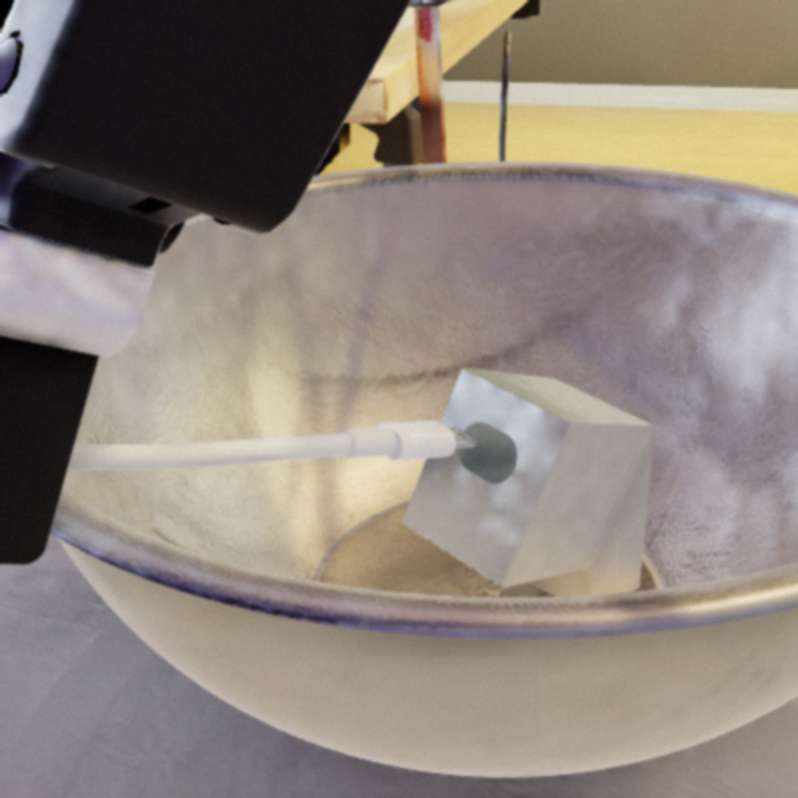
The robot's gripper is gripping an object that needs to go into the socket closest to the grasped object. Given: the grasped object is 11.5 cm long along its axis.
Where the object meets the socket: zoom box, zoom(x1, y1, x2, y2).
zoom(320, 320, 550, 550)
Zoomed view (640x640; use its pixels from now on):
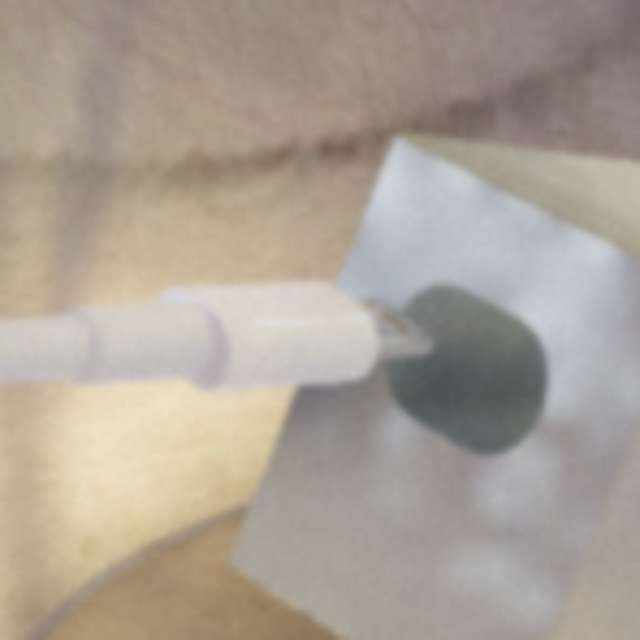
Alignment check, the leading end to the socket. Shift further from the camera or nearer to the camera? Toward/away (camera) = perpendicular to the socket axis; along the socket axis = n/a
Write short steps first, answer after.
Leading end at (408, 326), socket at (465, 369)
Gap along the axis ≈ 0.6 mm
Pushed straight in, it lands at (413, 326)
Its miss has a component of 51.9 px further from the camera
Scale that way ≈ 12.56 px/mm
Offset = 51.9 / 12.56 = 4.1 mm
Answer: nearer
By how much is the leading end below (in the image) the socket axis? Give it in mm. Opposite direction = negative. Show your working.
Leading end at (408, 326), socket at (465, 369)
Gap along the axis ≈ 0.6 mm
Pushed straight in, it lands at (413, 326)
Its miss has a component of 42.9 px toward the top of the picture
Scale that way ≈ 14.64 px/mm
Offset = 42.9 / 14.64 = 2.9 mm
Answer: -2.9
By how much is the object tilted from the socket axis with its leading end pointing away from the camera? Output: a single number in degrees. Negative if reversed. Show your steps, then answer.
If it were straight, the object would be seen about 32° from end-on
It's seen about 47° from end-on
Its back end leans 47 - 32 = 15° further from the camera, so its leading end points nearer to the camera
Answer: -15
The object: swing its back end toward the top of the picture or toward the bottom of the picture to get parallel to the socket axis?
up
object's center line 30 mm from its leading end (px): (53, 341)
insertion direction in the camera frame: [0.58, 0.04, 0.81]
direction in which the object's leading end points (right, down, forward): [0.77, -0.01, 0.63]
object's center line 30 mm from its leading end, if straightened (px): (144, 321)
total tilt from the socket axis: 15°
